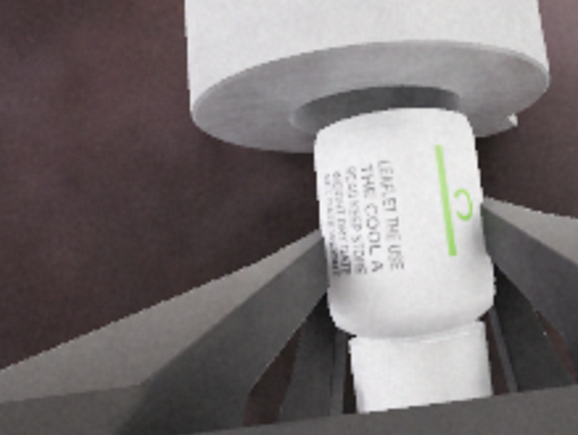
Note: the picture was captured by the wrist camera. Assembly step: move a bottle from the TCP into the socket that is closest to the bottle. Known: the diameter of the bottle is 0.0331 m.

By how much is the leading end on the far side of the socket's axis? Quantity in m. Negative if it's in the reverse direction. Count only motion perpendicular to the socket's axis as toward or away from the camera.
-0.0069

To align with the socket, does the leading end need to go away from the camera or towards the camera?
Away

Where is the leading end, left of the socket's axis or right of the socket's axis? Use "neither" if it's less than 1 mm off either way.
Right

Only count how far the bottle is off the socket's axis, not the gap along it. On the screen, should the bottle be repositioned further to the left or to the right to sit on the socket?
It should be repositioned further to the left.
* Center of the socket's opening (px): (377, 114)
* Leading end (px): (392, 127)
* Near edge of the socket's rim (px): (373, 87)
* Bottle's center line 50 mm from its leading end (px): (422, 374)
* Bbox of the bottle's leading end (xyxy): [315, 104, 467, 145]
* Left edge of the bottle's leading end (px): (316, 136)
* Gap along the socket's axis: 0.0051 m
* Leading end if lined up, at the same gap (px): (380, 136)
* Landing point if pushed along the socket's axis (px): (389, 104)
